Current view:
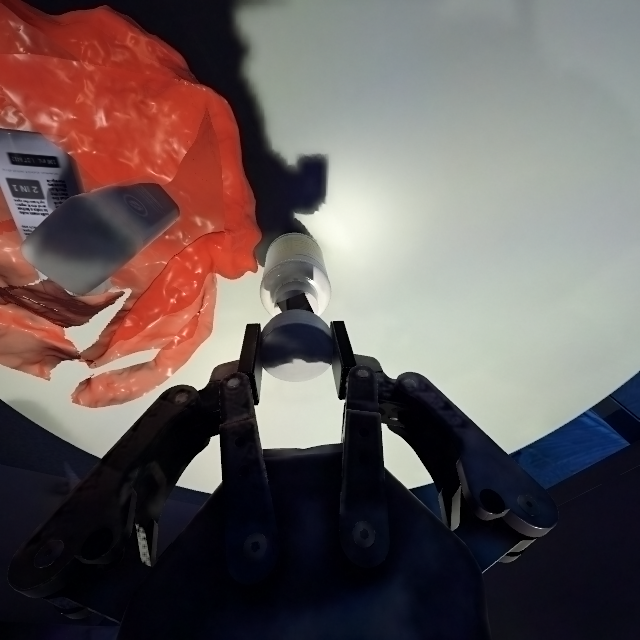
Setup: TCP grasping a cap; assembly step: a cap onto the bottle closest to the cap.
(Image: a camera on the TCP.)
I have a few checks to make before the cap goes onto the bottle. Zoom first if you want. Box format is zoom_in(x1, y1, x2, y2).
zoom_in(220, 230, 360, 370)
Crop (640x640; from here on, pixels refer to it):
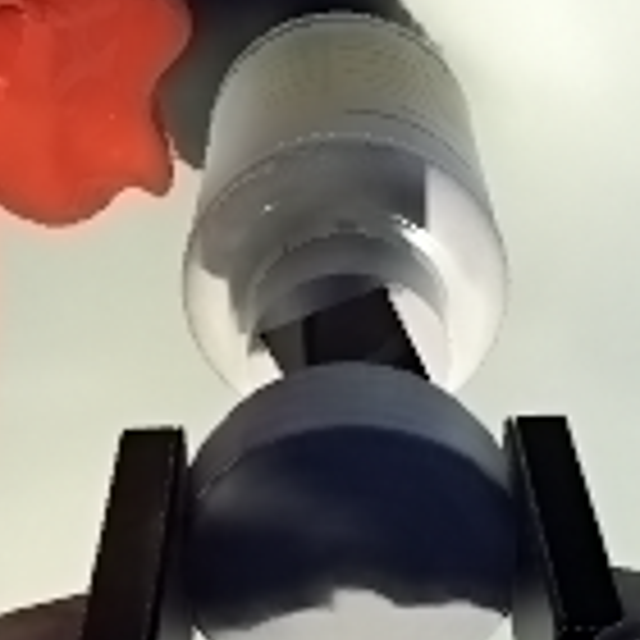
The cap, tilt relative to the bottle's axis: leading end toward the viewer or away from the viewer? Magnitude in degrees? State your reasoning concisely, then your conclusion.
Leading end at (349, 489)
10 mm back along its center line: (351, 540)
If it were straight, that would be at (351, 541)
The difference has a component of 1.2 px toward the viewer
At about 6.63 px/mm, that's 1.2 / 6.63 = 0.2 mm
Its back end leans asin(0.2 / 10) = 1° that way, so its leading end points away from the viewer
Answer: away, 1°
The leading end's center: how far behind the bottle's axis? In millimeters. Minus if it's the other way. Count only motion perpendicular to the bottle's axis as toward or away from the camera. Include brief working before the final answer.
Leading end at (349, 489), bottle at (349, 363)
Gap along the axis ≈ 45.0 mm
Pushed straight on, it lands at (345, 308)
Its miss has a component of 55.6 px toward the viewer
Scale that way ≈ 5.59 px/mm
Offset = 55.6 / 5.59 = 9.9 mm
Answer: -9.9
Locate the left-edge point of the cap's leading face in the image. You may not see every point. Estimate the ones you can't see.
(200, 494)
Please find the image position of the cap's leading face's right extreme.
(496, 483)
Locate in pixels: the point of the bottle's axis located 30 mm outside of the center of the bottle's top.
(352, 479)
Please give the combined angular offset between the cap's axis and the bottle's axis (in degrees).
1°
